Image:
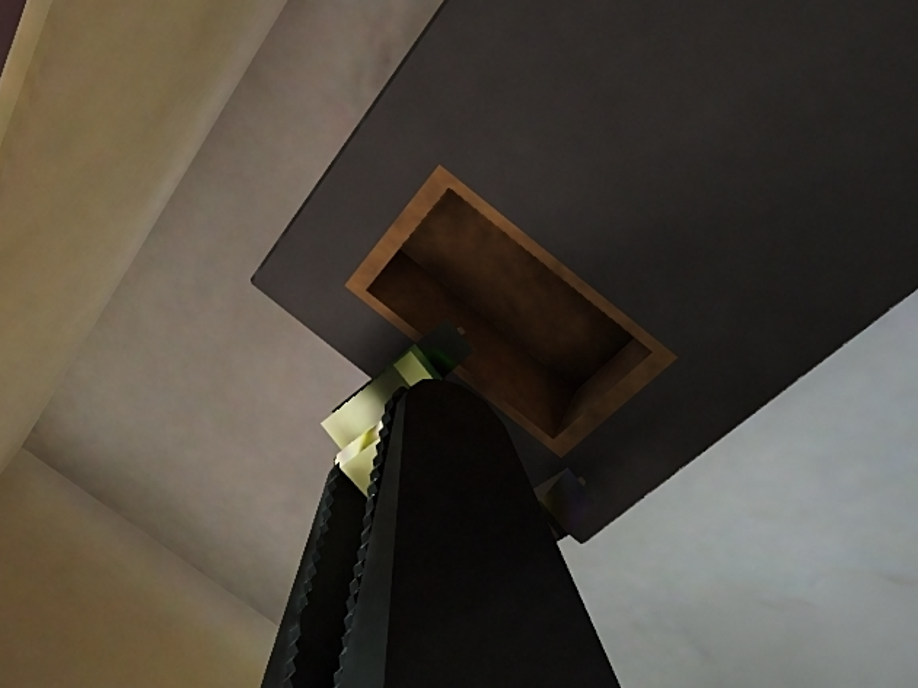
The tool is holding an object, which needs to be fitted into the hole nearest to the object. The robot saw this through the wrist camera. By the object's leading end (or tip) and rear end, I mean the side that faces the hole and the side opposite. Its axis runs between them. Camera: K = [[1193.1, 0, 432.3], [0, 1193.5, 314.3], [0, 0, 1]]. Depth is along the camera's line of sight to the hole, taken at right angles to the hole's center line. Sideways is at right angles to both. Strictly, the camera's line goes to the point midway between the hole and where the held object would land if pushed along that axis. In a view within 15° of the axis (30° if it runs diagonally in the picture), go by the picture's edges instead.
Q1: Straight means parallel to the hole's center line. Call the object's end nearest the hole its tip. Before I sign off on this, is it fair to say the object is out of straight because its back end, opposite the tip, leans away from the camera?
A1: No

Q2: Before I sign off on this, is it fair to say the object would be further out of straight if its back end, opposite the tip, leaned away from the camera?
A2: No

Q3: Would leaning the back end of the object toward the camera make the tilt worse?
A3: Yes

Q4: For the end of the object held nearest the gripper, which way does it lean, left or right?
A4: left

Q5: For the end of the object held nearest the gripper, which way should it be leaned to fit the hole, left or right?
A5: right

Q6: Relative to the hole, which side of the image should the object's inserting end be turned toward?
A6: Left

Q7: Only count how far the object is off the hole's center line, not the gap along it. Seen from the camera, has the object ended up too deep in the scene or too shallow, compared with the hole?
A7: Too deep

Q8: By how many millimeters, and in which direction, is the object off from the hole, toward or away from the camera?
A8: 8.5 mm away from the camera

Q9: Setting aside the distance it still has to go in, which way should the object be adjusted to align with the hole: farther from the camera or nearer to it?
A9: Nearer

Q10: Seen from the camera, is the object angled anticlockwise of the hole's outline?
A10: No

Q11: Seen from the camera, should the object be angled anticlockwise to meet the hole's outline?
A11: Yes
